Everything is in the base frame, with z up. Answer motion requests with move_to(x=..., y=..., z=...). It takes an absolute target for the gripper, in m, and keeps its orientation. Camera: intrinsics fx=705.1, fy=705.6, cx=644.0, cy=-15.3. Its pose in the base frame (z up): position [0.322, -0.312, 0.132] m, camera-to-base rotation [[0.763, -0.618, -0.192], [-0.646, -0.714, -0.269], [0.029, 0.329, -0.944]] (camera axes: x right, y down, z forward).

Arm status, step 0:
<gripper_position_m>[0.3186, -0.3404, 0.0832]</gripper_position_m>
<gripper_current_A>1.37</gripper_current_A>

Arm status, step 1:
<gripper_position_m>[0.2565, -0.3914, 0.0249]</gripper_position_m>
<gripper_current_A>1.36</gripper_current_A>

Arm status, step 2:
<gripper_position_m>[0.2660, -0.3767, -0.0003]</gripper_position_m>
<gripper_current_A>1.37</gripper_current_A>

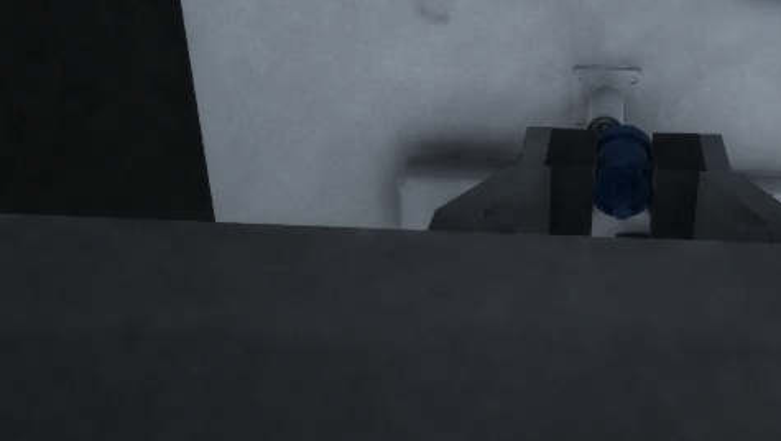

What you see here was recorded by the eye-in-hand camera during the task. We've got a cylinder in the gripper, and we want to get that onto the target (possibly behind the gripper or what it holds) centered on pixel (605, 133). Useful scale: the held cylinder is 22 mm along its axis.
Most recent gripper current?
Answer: 1.37 A
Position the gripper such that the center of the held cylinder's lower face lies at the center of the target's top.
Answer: move_to(x=0.2643, y=-0.3727, z=-0.0051)
